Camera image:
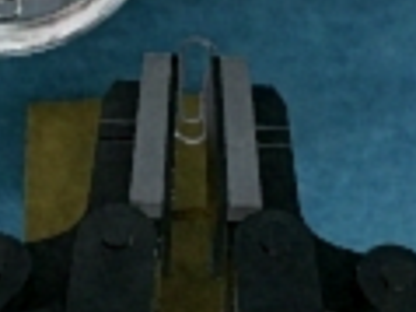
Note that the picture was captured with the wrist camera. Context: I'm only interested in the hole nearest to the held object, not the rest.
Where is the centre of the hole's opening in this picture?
(184, 214)
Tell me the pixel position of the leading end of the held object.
(189, 141)
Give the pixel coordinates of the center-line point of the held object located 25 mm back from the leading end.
(194, 52)
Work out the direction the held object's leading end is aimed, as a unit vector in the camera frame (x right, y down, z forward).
[-0.04, 0.65, 0.76]
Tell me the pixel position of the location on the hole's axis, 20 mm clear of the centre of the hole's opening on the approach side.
(188, 157)
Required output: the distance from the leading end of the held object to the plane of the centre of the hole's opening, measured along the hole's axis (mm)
24.7 mm
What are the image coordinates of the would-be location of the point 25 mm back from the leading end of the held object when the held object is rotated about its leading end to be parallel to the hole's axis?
(195, 50)
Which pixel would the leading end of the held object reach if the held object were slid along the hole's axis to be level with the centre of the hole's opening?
(184, 213)
